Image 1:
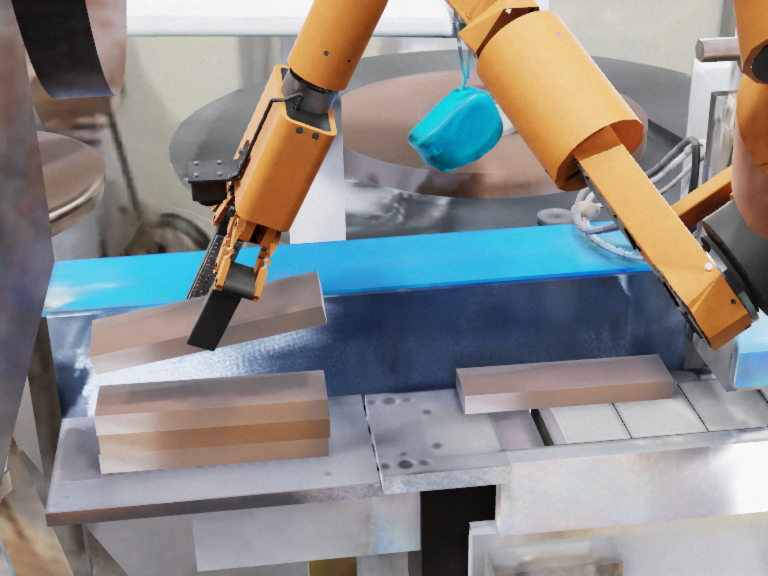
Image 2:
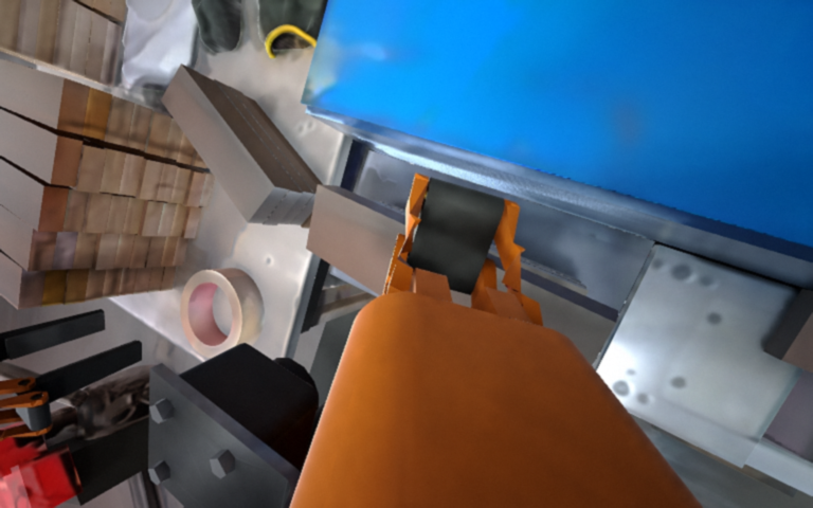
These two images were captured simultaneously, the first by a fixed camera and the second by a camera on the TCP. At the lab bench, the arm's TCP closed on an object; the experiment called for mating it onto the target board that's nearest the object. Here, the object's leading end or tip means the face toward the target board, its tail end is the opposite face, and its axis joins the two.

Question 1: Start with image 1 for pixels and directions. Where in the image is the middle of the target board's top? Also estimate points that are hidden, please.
(212, 392)
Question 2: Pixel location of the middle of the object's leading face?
(211, 330)
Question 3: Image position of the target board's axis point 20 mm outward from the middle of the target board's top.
(210, 369)
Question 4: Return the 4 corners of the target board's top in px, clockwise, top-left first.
(99, 385), (324, 369), (328, 399), (93, 416)
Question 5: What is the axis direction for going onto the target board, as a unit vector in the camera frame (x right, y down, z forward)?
[0.02, 0.90, 0.44]
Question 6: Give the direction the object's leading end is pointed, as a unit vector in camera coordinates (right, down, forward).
[0.17, 0.79, 0.59]
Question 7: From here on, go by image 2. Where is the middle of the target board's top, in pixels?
(448, 266)
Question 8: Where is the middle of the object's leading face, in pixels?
(431, 269)
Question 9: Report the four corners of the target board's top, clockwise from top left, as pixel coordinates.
(360, 196), (589, 290), (557, 354), (342, 249)
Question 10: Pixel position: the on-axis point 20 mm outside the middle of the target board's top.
(440, 268)
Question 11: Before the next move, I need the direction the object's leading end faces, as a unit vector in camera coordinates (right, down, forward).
[0.58, -0.12, 0.81]
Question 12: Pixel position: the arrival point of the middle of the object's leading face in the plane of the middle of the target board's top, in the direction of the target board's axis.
(453, 263)
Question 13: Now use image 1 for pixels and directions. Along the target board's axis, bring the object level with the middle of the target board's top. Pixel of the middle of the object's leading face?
(216, 389)
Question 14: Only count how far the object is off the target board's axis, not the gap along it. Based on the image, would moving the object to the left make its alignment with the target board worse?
No
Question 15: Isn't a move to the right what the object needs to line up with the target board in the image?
No
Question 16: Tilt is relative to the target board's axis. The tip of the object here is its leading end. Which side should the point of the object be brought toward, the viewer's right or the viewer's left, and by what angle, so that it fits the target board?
The viewer's left, 11°
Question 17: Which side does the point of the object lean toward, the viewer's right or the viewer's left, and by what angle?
The viewer's right, 11°
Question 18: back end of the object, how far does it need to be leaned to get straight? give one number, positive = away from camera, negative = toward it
+9°
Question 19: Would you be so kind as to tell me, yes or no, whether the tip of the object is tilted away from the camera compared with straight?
Yes
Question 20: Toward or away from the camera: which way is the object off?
Away from the camera
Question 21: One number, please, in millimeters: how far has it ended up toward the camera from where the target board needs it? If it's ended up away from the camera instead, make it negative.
-4 mm
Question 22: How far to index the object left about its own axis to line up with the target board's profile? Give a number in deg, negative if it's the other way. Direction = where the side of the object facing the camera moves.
0
